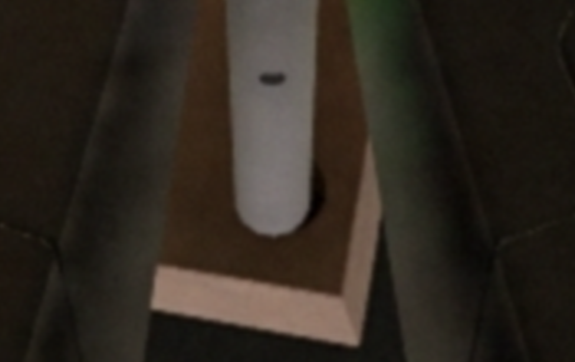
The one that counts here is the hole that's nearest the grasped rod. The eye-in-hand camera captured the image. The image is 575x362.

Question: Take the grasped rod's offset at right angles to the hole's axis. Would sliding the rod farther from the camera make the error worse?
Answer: No
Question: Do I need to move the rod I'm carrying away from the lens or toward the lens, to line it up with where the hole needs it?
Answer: I need to move it away from the lens.
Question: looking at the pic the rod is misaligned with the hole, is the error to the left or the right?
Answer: to the left
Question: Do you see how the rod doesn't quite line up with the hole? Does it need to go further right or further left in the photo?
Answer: It needs to go further right.
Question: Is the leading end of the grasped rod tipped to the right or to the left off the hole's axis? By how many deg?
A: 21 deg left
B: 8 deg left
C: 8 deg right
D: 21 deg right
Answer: B
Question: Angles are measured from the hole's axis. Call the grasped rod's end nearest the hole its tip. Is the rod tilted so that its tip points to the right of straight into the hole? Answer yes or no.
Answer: no
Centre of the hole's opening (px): (285, 189)
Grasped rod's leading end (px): (272, 201)
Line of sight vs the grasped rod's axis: 20 deg
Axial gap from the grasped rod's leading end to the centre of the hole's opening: 8 mm
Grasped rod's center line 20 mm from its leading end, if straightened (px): (243, 129)
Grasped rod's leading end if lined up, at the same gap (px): (274, 162)
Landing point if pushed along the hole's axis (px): (283, 228)
